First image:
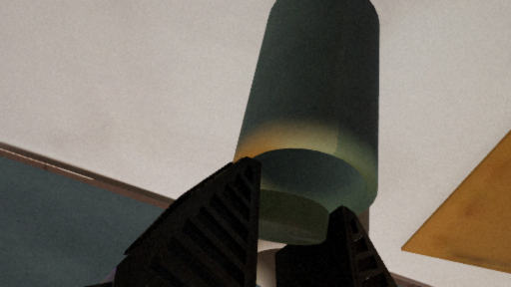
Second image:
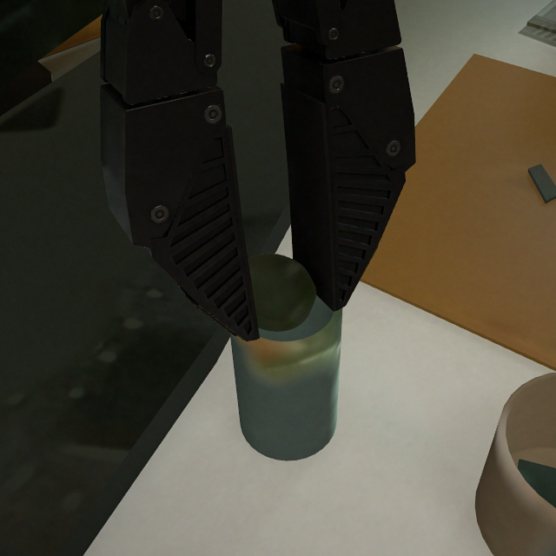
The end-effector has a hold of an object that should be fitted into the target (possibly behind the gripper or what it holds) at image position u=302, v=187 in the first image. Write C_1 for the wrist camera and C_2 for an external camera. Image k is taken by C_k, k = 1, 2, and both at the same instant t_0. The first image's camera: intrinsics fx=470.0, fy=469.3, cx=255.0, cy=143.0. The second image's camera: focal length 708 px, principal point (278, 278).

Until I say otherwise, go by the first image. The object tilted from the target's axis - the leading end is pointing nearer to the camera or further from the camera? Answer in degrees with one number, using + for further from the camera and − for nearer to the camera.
-16

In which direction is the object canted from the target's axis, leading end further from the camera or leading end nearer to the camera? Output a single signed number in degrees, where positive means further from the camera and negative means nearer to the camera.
-16

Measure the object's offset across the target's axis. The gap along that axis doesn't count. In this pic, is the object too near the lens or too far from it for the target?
Too near

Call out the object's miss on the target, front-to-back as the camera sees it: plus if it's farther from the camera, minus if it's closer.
-1.5 mm
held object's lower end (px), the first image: (276, 205)
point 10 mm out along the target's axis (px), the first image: (297, 221)
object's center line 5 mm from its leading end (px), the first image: (273, 224)
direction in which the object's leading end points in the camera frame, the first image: [0.17, -0.92, 0.36]
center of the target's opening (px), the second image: (284, 303)
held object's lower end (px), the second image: (271, 297)
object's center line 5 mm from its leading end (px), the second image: (275, 288)
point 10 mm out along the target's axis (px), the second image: (284, 281)
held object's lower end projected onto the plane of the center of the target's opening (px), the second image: (272, 313)
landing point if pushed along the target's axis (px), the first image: (280, 181)

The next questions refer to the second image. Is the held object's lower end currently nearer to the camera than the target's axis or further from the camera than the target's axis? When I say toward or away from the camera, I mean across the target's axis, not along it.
nearer

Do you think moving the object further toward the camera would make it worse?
Yes
